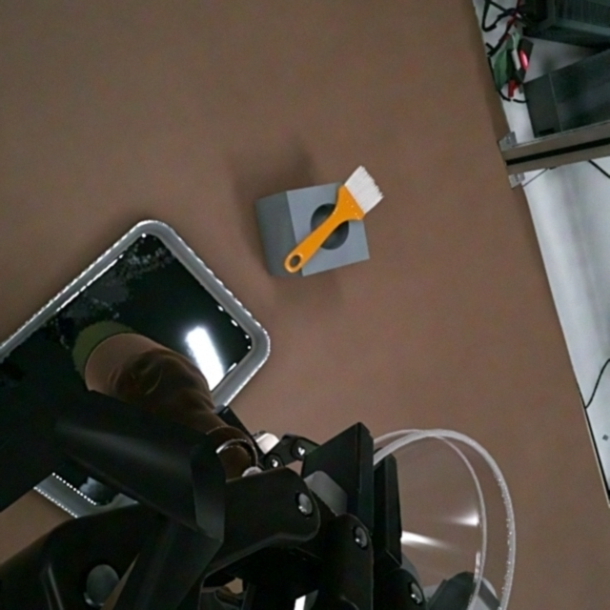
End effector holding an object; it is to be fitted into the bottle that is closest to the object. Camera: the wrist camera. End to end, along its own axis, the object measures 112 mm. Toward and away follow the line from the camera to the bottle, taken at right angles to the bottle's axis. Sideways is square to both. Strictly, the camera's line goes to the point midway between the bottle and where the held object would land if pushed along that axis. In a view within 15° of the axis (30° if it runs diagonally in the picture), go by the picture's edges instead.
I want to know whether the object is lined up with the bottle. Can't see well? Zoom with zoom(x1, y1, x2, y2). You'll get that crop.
zoom(190, 420, 290, 520)
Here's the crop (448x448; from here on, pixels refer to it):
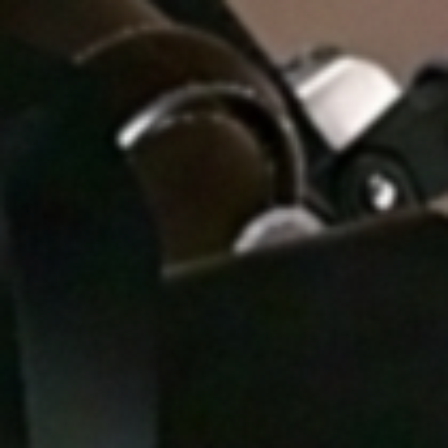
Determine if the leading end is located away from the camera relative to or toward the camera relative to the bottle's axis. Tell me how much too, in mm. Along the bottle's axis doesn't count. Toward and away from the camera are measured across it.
Away, 0.2 mm
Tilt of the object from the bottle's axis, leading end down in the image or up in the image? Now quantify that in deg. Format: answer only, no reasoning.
Down, 5°
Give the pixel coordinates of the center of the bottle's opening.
(195, 199)
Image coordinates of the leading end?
(277, 262)
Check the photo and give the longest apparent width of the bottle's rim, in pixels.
178 px
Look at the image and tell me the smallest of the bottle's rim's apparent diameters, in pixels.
146 px
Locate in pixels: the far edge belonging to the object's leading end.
(311, 293)
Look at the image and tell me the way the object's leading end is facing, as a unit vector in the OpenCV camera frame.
[-0.57, -0.03, 0.82]
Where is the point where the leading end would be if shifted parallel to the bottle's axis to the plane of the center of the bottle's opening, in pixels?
(201, 195)
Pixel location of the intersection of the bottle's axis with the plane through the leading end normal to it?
(271, 267)
